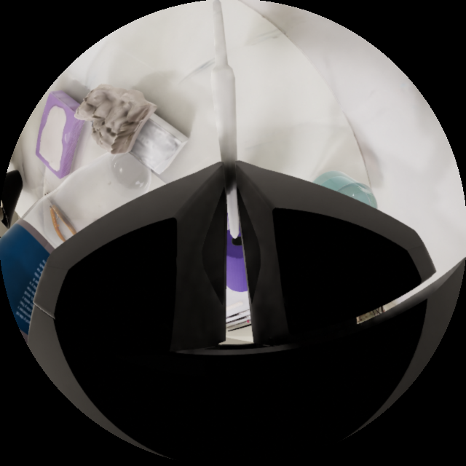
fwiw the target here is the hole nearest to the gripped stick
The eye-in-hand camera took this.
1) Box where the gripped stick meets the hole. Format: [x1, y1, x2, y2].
[180, 190, 280, 290]
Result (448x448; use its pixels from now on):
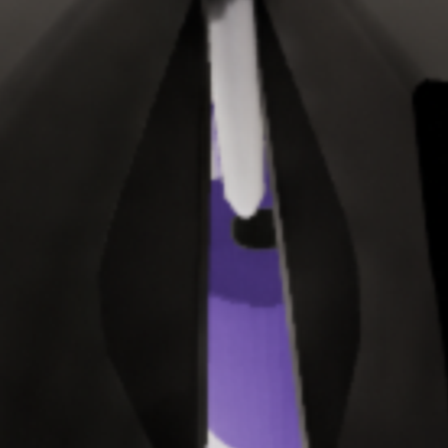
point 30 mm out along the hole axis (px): (257, 66)
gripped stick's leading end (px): (246, 211)
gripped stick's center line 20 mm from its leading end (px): (238, 101)

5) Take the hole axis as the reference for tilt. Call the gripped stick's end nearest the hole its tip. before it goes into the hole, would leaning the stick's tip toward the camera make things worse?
no

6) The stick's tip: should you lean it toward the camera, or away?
toward
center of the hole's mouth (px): (266, 228)

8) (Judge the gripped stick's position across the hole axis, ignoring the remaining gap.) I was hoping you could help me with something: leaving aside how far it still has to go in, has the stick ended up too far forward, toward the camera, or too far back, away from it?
forward

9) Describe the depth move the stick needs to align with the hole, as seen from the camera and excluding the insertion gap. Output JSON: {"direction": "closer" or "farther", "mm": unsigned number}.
{"direction": "farther", "mm": 6.7}
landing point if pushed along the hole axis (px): (249, 258)
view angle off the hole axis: 48°
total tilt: 5°
